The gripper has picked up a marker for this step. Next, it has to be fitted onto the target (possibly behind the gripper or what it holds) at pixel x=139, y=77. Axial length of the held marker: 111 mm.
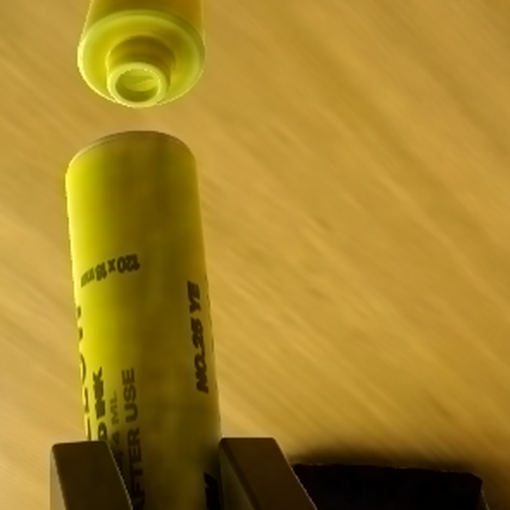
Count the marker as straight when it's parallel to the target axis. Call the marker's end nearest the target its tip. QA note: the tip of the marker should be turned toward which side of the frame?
Right

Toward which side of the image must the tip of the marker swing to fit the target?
Right

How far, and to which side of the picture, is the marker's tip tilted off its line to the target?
9° to the left

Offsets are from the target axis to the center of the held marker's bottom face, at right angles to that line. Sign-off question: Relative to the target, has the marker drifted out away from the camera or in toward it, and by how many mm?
Out away from the camera, 2 mm

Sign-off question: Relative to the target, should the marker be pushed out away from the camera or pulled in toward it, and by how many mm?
In toward the camera, 2 mm

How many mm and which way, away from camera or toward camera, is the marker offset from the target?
2 mm away from the camera.

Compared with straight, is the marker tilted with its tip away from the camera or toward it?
It's tilted with its tip toward the camera.

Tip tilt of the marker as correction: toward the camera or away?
As correction, the tip should be tilted 11° away from the camera.

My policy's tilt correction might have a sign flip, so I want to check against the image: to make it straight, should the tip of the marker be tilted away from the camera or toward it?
The tip should be tilted away from the camera.
